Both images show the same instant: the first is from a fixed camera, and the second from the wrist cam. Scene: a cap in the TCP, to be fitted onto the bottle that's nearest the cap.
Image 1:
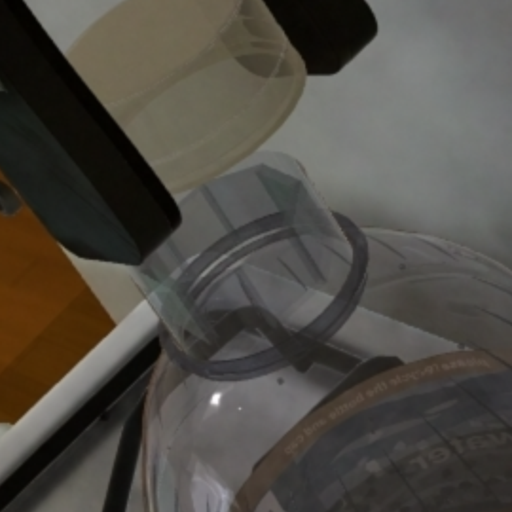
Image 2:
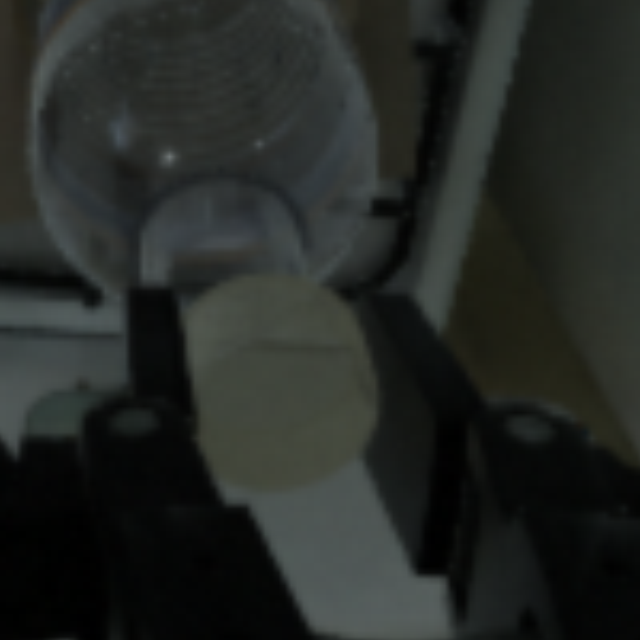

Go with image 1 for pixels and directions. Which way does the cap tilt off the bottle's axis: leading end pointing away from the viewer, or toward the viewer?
toward
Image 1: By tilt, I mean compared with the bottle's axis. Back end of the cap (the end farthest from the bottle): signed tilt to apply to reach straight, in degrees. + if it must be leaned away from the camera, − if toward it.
-2°
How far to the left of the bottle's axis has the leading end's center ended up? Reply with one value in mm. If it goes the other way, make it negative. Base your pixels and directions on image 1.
-4.8
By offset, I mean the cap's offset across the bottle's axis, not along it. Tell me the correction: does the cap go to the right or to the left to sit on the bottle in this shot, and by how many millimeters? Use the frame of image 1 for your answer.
To the left, 4.8 millimeters
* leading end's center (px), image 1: (199, 122)
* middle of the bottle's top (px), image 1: (218, 226)
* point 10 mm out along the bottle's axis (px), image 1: (180, 167)
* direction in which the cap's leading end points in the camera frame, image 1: [0.56, 0.71, 0.42]
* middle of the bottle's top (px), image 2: (225, 290)
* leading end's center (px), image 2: (264, 358)
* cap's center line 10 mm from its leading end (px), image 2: (275, 401)
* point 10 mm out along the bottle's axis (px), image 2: (232, 329)
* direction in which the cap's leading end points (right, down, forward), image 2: [-0.02, -0.46, 0.89]
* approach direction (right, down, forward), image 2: [0.00, -0.49, 0.87]
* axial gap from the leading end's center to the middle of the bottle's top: 13.8 mm
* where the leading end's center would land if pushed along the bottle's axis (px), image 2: (253, 302)
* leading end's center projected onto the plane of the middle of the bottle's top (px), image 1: (252, 205)
